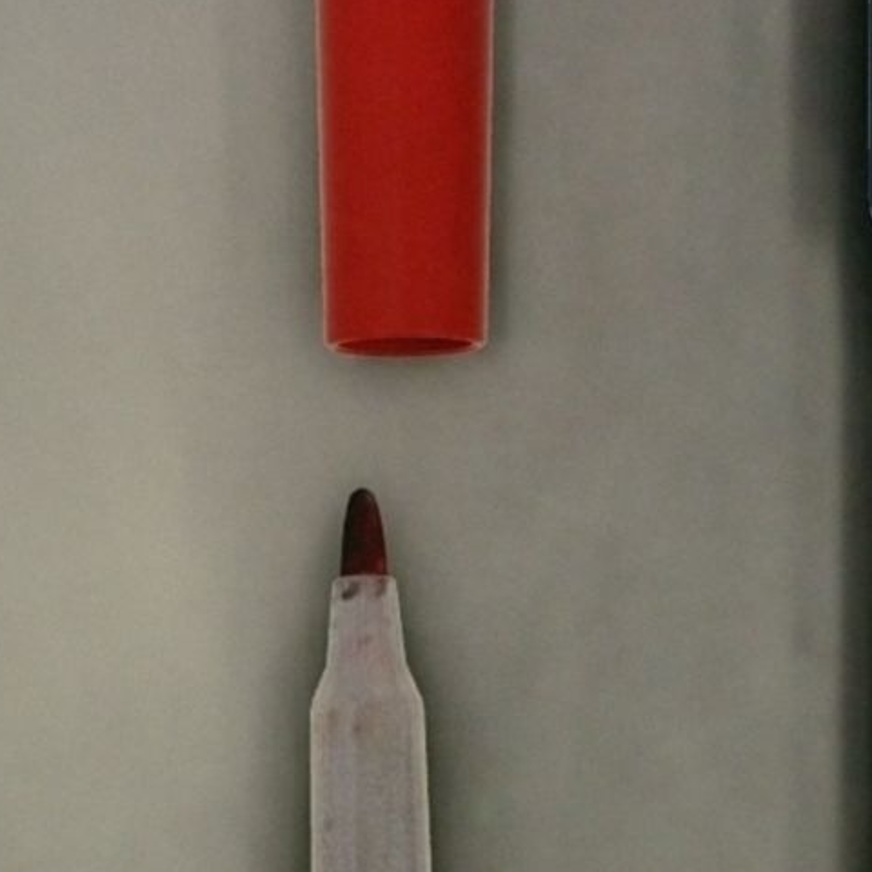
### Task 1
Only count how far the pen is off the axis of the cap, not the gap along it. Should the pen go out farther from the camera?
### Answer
No
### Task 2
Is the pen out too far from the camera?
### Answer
Yes
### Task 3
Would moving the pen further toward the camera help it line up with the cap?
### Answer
Yes
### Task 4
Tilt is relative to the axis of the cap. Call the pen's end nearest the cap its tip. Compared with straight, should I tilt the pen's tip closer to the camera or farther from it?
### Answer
Closer to the camera.
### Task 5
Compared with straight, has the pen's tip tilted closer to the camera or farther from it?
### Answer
Farther from the camera.
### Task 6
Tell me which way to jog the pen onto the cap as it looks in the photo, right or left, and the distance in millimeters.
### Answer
Right, 3 millimeters
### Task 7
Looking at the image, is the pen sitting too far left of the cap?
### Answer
Yes
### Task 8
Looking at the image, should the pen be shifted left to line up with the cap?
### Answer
No
